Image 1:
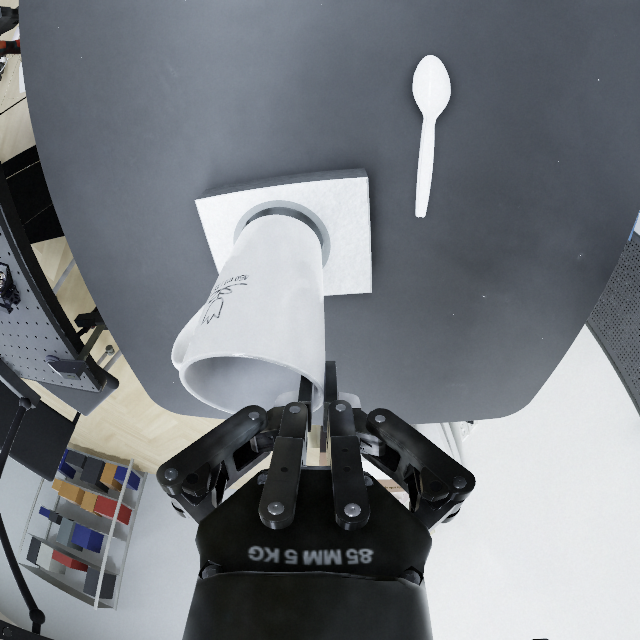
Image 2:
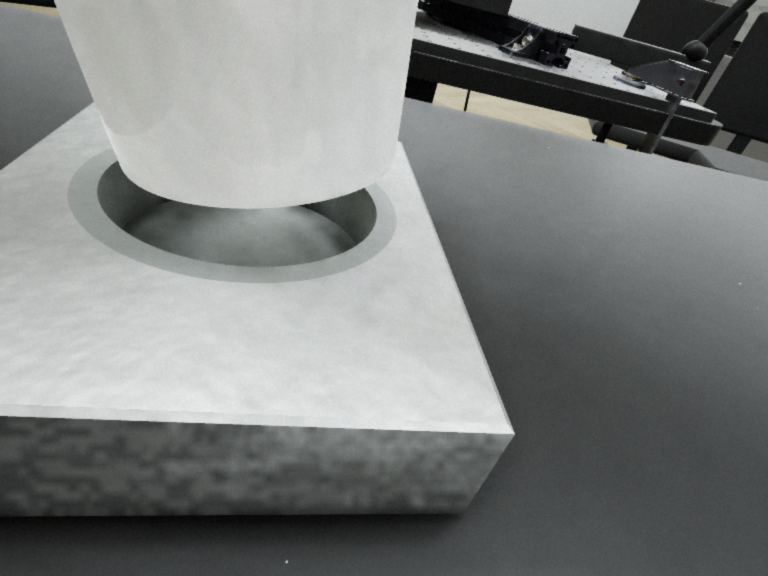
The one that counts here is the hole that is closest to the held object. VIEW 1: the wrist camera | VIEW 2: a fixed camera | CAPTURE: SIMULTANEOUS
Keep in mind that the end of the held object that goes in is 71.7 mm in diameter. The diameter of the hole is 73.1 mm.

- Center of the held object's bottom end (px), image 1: (279, 249)
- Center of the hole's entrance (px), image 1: (281, 246)
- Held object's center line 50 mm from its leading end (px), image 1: (270, 293)
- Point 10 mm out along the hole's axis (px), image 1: (279, 251)
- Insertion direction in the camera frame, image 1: [0.03, -0.67, 0.74]
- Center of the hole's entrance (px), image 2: (249, 190)
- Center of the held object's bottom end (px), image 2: (266, 153)
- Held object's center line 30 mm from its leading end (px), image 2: (252, 22)
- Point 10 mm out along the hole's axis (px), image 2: (251, 156)
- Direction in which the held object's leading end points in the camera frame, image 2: [-0.05, 0.81, 0.59]
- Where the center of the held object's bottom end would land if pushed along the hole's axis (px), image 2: (263, 194)
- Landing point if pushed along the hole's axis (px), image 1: (281, 242)
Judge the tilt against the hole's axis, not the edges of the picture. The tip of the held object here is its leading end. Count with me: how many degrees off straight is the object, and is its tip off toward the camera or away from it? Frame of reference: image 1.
9 degrees, toward the camera.
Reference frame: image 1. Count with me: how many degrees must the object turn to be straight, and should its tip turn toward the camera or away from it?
9 degrees, away from the camera.
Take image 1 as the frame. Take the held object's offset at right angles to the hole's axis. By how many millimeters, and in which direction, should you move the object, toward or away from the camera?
3.9 mm away from the camera
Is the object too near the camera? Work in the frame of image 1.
Yes
